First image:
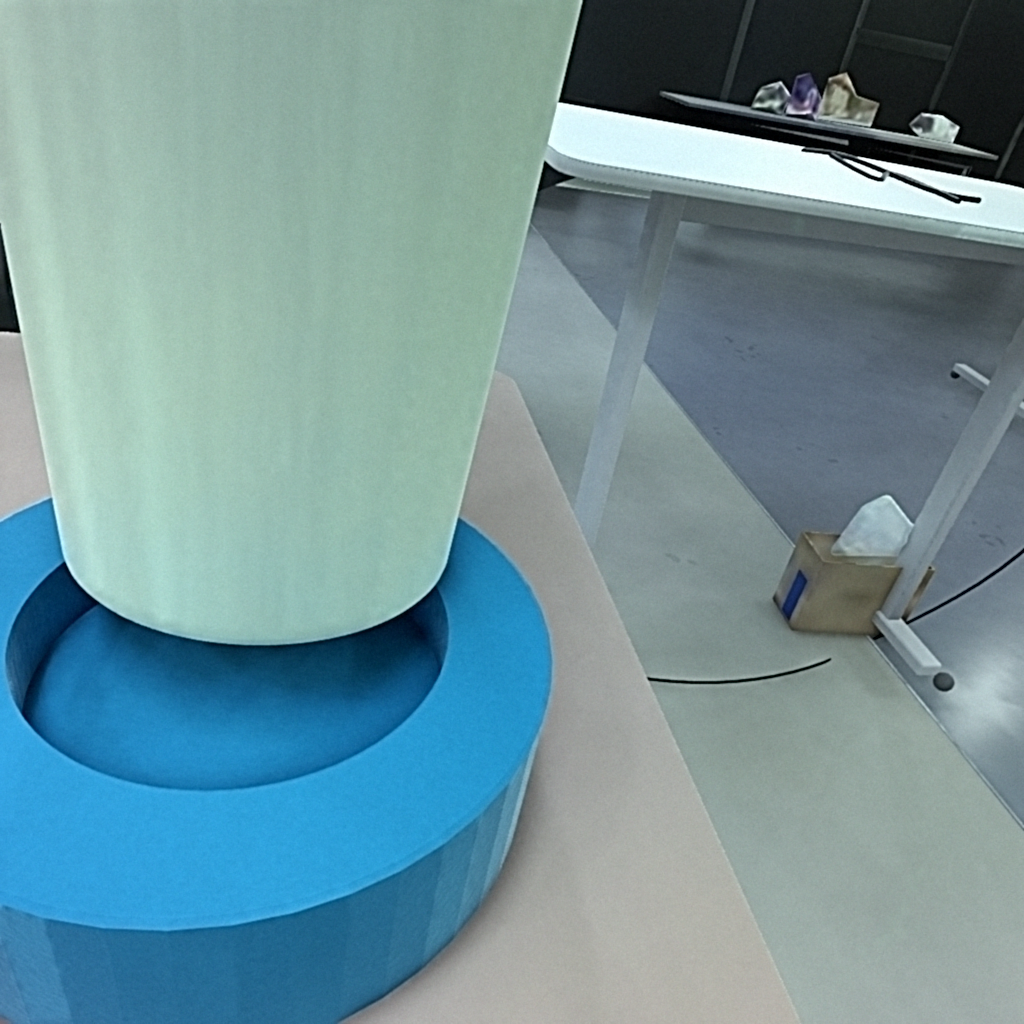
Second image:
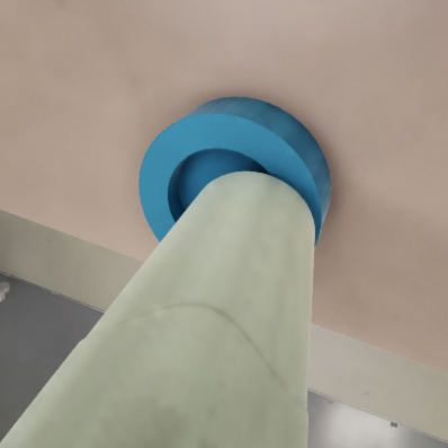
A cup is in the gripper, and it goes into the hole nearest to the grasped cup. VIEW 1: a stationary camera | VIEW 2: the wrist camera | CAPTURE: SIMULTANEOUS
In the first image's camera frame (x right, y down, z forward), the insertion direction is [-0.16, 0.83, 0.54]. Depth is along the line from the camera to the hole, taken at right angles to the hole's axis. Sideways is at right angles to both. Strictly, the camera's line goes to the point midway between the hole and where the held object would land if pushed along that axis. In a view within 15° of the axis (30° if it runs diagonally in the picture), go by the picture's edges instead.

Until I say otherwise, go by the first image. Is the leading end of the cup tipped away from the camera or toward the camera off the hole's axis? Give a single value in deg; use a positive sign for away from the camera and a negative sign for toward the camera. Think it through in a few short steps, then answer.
Leading end at (269, 541)
50 mm back along its center line: (278, 268)
If it were straight, that would be at (267, 275)
The difference has a component of 10.8 px away from the camera
At about 2.08 px/mm, that's 10.8 / 2.08 = 5.2 mm
Its tail end leans asin(5.2 / 50) = 6° that way, so its leading end points toward the camera
Answer: -6
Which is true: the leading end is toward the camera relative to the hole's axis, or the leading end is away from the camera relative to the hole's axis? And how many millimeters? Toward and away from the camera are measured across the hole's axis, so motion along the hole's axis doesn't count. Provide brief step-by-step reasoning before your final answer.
The first image: leading end at (269, 541), hole at (245, 617)
The second image: leading end at (253, 224), hole at (225, 207)
Let g be the gap along the axis, d the offset away from the first image's camera, and s the offset to the right in the first image
s ≈ 4.3 mm
In the first image it looks 13.7 mm out along the axis: 0.75 g + 0.66 d - 0.01 s = 13.7
In the second image it looks 17.5 mm across the axis (right is positive): 0.9 d + 0.45 s = 17.5
Solving: g = 3.1 mm, d = 17.3 mm
Answer: 17.3 mm away
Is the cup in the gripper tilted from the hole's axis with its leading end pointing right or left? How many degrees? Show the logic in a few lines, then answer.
Leading end at (269, 541)
50 mm back along its center line: (278, 268)
If it were straight, that would be at (267, 275)
The difference has a component of 11.9 px right
At about 6.75 px/mm, that's 11.9 / 6.75 = 1.8 mm
Its tail end leans asin(1.8 / 50) = 2° that way, so its leading end points left
Answer: 2° left
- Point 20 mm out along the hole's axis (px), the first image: (242, 520)
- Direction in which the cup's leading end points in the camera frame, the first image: [-0.17, 0.88, 0.44]
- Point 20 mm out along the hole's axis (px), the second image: (211, 225)
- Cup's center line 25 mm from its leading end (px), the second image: (242, 252)
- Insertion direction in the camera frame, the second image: [0.28, -0.41, 0.87]
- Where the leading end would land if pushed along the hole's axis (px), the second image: (254, 222)
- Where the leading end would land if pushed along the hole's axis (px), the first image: (269, 554)
